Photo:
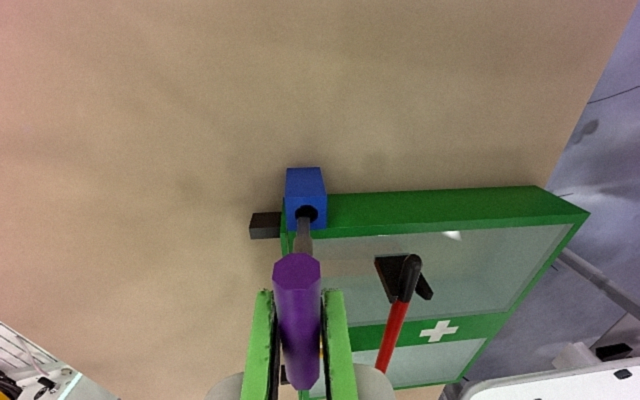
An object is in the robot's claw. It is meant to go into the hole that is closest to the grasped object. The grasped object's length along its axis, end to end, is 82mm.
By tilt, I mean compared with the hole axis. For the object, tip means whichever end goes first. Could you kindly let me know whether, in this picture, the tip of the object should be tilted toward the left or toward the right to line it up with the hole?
The tip should be tilted toward the left.
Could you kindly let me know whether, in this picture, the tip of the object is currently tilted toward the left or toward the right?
The tip is tilted toward the right.
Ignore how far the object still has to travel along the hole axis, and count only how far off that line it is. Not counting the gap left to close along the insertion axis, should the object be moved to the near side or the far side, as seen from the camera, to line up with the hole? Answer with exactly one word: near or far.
near
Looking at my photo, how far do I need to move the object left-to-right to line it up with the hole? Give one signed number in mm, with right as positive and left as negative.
+2 mm
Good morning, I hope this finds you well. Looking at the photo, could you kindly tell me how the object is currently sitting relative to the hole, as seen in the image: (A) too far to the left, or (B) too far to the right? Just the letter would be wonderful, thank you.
A
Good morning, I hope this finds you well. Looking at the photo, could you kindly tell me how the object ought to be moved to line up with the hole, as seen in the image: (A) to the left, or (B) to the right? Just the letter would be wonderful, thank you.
B
